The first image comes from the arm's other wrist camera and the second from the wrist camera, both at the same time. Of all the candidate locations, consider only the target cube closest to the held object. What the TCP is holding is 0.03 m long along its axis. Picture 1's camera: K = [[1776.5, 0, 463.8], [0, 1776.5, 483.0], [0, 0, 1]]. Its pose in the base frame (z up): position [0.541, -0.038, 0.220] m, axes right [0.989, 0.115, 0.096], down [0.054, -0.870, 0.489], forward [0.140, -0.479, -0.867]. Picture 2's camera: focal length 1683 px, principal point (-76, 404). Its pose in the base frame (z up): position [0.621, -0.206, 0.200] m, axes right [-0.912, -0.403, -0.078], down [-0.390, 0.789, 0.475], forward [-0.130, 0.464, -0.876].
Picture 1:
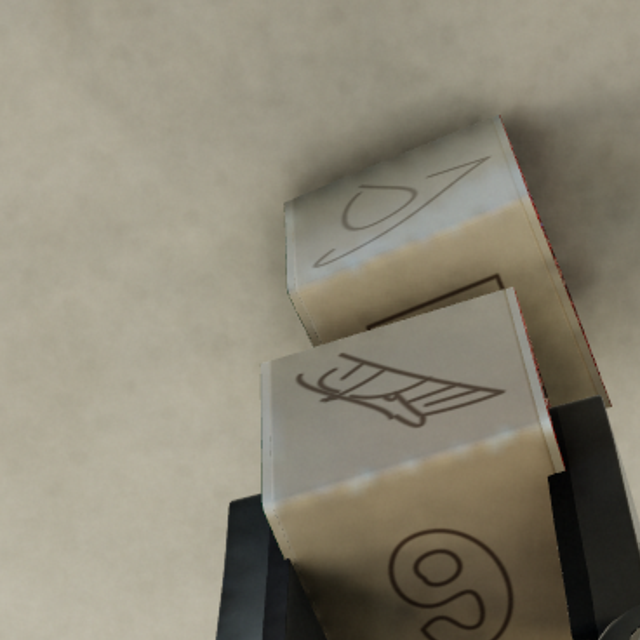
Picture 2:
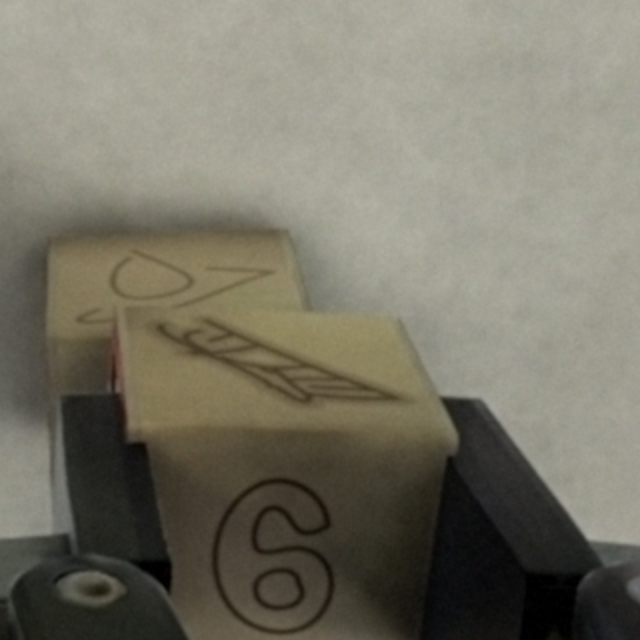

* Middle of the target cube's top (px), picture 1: (454, 352)
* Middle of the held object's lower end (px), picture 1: (424, 429)
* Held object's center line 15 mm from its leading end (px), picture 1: (435, 500)
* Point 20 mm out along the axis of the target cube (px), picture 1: (471, 431)
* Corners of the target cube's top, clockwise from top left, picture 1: (285, 291), (529, 193), (614, 409), (385, 498)
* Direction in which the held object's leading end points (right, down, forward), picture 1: [-0.10, -0.54, 0.83]
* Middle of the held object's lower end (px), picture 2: (241, 434)
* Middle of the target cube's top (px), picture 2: (179, 450)
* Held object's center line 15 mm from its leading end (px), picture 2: (257, 499)
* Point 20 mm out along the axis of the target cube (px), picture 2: (190, 546)
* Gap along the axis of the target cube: 0.0056 m
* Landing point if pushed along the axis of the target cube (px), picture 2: (237, 409)
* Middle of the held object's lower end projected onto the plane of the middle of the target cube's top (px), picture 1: (420, 407)

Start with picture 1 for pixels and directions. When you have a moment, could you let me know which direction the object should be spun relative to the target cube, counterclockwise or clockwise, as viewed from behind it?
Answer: Counterclockwise

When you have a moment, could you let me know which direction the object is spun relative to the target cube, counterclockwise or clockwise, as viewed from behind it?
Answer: Clockwise

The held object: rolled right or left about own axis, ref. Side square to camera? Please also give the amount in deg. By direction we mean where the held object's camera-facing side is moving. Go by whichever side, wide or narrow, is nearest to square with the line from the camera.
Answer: 9° left

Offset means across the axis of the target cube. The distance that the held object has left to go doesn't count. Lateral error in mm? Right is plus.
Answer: -5.2 mm

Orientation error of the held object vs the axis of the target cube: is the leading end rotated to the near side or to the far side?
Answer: Near side

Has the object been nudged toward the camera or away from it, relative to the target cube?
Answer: Away from it

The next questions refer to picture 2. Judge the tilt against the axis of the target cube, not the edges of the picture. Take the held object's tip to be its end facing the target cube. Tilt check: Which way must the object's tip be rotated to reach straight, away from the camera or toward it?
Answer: The tip must be rotated 3° toward the camera.

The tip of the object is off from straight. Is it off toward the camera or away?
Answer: away
